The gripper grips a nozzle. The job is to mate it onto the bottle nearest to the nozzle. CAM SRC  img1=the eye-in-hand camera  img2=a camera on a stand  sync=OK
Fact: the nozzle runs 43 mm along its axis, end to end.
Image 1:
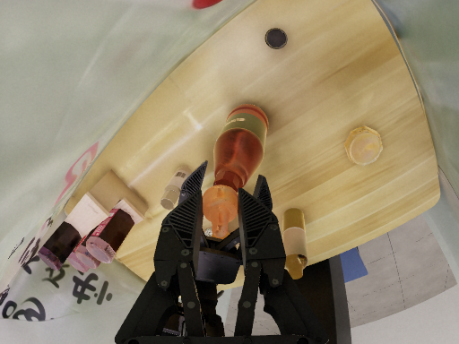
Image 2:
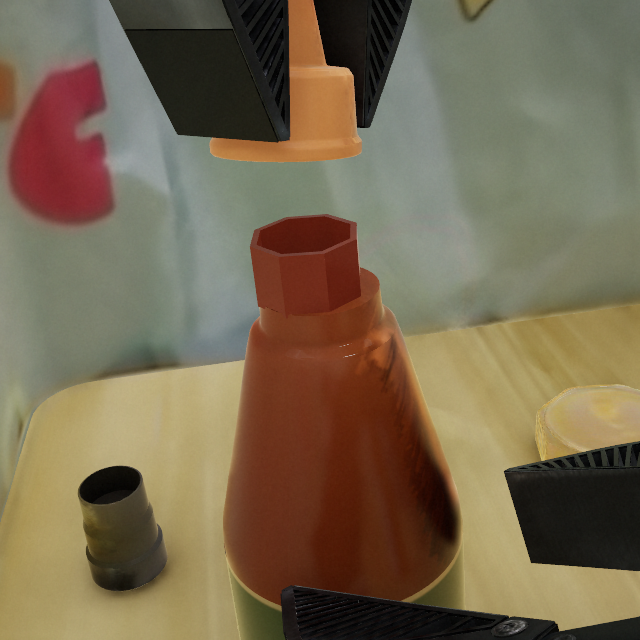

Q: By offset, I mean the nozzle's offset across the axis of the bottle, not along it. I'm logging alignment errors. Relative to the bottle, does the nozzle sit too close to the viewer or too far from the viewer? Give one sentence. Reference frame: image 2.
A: It sits too far from the viewer.
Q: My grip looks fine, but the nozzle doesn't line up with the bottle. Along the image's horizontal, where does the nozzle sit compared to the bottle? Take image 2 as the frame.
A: To the left of it.
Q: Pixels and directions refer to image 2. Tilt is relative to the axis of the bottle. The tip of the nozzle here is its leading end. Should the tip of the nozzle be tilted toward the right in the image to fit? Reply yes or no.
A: yes
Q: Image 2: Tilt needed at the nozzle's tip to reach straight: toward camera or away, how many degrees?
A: Away, 10.0°
